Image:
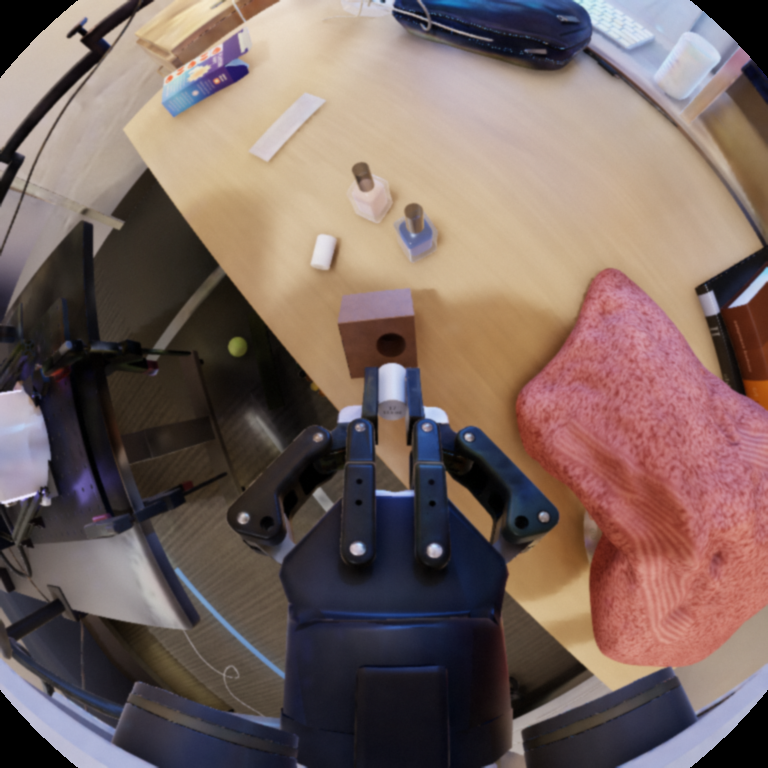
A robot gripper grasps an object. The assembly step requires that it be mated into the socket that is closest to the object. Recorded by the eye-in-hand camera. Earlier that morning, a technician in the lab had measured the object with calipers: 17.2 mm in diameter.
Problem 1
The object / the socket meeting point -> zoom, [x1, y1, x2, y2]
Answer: [330, 310, 440, 420]
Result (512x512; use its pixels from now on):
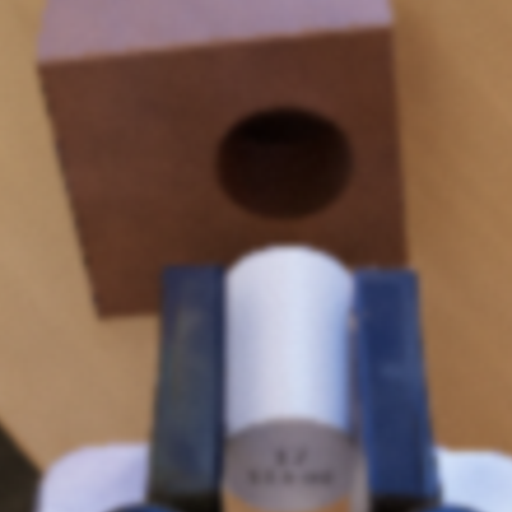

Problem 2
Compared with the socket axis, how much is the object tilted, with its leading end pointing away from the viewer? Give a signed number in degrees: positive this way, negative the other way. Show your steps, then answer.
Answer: If it were straight, the object would be seen about 42° from end-on
It's seen about 43° from end-on
Its rear end leans 43 - 42 = 1° away from the viewer, so its leading end points toward the viewer
So: -1

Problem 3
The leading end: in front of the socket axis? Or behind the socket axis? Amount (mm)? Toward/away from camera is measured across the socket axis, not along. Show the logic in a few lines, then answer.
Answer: Leading end at (288, 299), socket at (284, 164)
Gap along the axis ≈ 19.3 mm
Pushed straight in, it lands at (284, 201)
Its miss has a component of 36.4 px away from the viewer
Scale that way ≈ 6.03 px/mm
Offset = 36.4 / 6.03 = 6.0 mm
So: Behind, 6.0 mm
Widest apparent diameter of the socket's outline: 140 px
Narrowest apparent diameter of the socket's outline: 111 px
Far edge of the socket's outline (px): (286, 219)
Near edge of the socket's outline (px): (282, 107)
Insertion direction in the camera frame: [-0.01, -0.69, 0.72]
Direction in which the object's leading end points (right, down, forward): [0.01, -0.70, 0.71]
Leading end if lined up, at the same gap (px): (288, 261)
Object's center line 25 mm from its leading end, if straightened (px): (293, 450)
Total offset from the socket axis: 6.0 mm
